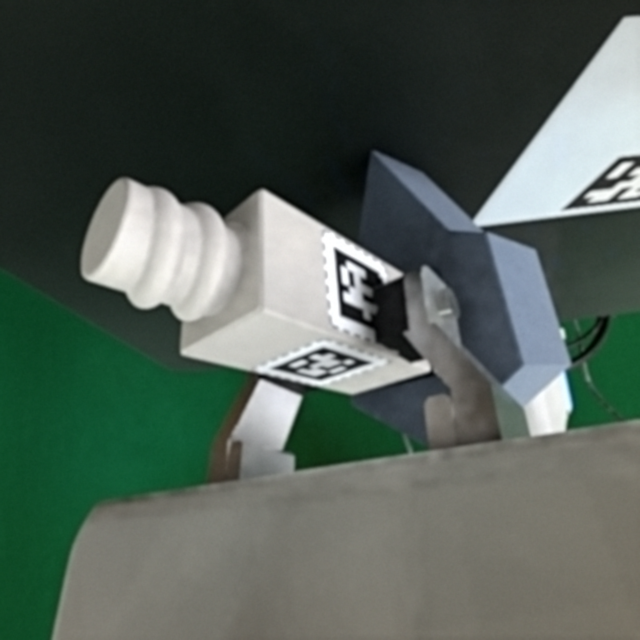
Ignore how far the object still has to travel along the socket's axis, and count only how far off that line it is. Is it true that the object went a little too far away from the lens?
Yes
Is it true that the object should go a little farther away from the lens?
No
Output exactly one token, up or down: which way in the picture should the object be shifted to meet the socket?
up
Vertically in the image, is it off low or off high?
Low
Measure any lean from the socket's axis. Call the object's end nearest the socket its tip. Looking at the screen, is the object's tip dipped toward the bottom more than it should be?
Yes
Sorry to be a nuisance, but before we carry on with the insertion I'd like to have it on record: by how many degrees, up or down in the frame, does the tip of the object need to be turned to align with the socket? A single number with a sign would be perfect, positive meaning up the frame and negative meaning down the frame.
+11.9°
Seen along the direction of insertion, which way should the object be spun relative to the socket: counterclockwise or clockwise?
It should be spun clockwise.
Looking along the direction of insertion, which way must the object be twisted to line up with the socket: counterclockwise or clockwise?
clockwise
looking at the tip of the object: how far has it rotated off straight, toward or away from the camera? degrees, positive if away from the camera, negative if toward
+4.8°
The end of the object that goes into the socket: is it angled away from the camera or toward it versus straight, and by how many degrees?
Away from the camera, 4.8°
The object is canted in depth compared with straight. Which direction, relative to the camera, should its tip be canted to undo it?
Toward the camera
